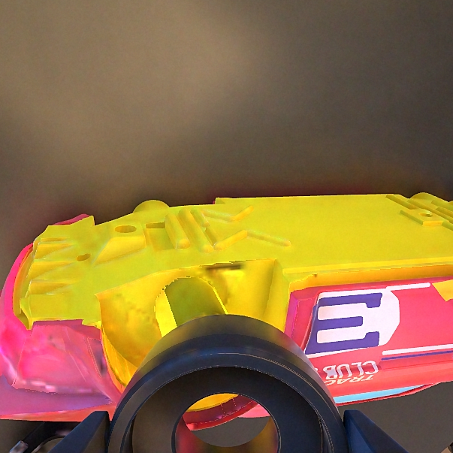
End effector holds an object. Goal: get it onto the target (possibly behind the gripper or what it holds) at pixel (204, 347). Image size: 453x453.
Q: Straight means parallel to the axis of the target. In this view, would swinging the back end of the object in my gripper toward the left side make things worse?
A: Yes

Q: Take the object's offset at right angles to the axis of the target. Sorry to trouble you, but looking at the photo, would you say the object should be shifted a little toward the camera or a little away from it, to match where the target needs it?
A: toward

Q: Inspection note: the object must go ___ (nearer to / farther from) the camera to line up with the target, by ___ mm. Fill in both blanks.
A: Nearer to, 2.2 mm

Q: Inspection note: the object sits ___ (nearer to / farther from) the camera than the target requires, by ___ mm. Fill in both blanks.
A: Farther from, 2.2 mm

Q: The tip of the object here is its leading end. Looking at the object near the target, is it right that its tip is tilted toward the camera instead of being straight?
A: No

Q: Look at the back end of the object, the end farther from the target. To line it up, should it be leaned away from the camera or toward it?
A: Away

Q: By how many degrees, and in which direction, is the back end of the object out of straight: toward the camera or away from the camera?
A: 15°, toward the camera
